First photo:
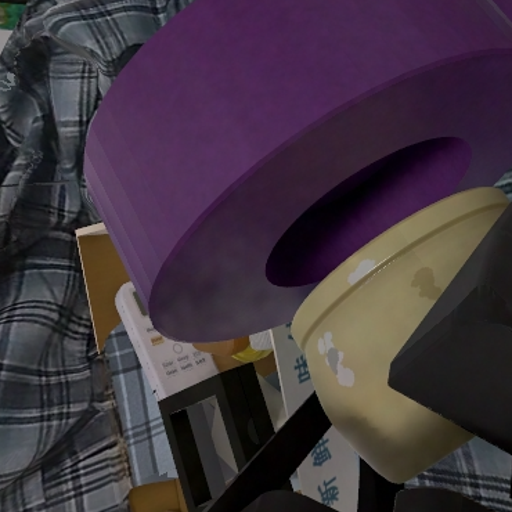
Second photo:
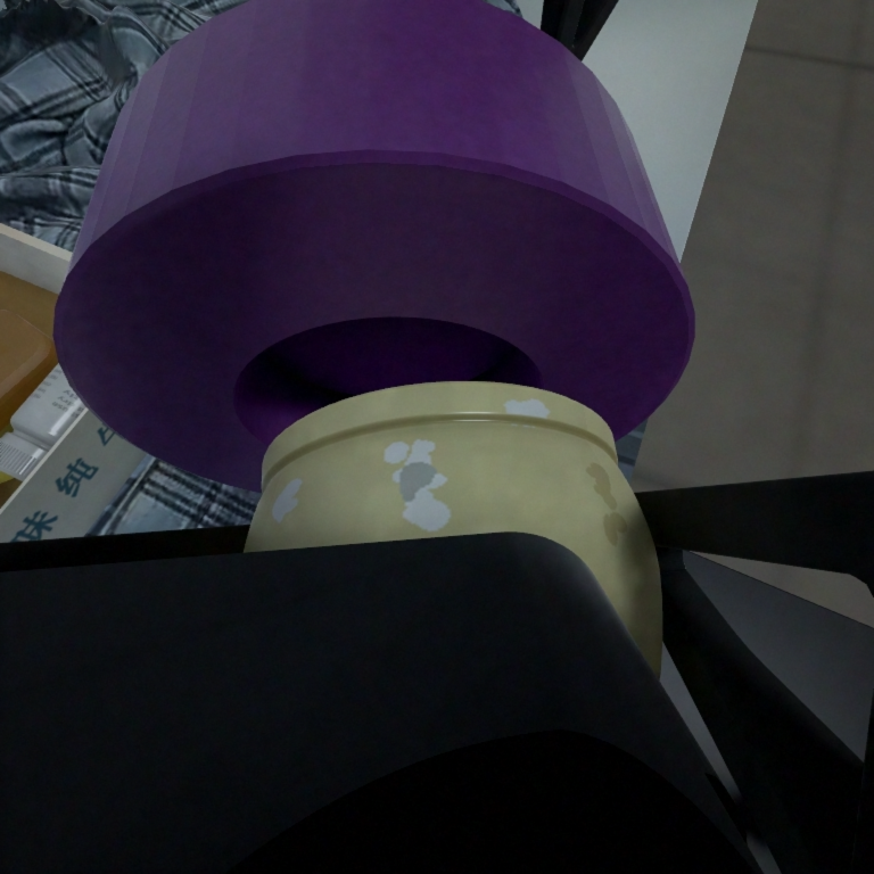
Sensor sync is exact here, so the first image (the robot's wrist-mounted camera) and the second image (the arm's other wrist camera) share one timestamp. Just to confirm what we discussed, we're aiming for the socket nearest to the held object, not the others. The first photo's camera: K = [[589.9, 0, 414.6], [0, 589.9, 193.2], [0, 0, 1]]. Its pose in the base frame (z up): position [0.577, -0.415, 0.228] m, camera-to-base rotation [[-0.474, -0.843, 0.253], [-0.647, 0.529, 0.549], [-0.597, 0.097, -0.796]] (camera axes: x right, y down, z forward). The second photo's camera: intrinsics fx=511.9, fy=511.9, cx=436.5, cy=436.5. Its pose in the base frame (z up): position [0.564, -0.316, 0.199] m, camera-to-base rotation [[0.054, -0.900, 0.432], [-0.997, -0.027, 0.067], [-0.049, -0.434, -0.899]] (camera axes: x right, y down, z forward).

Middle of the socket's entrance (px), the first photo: [374, 217]
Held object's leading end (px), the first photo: [400, 263]
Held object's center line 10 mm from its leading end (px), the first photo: [419, 292]
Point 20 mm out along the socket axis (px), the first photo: [407, 266]
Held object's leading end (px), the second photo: [439, 467]
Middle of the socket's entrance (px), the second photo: [393, 414]
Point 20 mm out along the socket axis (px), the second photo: [396, 486]
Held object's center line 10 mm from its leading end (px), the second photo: [442, 513]
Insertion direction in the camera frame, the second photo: [-0.07, -0.90, 0.44]
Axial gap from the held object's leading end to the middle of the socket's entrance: 23 mm
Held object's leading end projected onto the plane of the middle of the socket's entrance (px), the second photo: [432, 377]
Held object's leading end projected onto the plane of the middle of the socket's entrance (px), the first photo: [359, 201]

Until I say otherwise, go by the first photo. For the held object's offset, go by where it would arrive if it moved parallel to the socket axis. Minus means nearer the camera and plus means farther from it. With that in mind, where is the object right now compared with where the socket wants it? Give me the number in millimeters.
-20 mm

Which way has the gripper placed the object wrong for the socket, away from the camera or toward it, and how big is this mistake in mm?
Toward the camera, 20 mm.

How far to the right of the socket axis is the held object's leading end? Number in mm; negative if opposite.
-1

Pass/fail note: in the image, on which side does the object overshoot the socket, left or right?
Left

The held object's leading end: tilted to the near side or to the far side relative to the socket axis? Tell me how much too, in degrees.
0°

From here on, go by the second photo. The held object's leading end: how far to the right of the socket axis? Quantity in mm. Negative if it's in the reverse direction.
10

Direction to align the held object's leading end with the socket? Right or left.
Left

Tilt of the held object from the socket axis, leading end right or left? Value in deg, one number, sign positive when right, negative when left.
0
